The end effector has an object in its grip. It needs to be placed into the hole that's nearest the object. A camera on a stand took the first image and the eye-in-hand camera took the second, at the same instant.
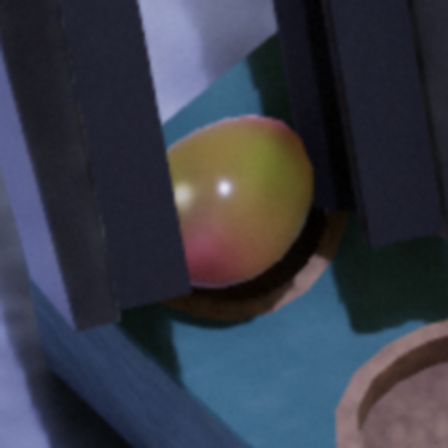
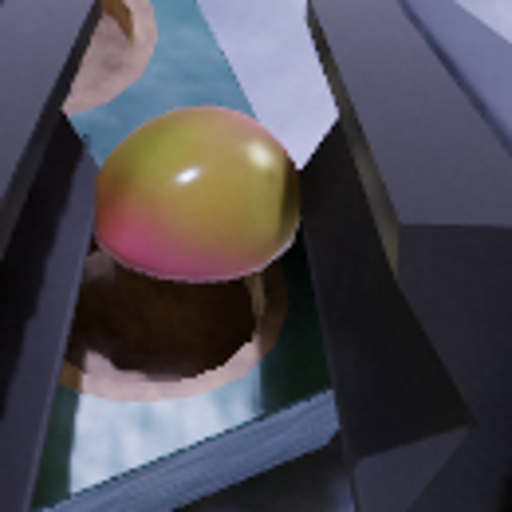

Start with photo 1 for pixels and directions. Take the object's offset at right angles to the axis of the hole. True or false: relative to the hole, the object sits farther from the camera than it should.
False

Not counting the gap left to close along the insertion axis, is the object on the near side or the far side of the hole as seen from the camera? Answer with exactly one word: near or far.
near

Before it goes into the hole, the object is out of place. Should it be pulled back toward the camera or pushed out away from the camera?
Pushed out

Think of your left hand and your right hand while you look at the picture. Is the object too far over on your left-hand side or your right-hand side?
It's too far over on the left-hand side.

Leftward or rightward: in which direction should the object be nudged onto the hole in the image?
Rightward

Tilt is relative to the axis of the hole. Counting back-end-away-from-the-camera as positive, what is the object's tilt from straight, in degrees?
-5.9 degrees

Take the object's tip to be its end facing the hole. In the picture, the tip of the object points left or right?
right

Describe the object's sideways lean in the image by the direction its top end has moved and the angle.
Left, 7.6°

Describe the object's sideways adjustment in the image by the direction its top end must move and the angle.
Right, 7.6°
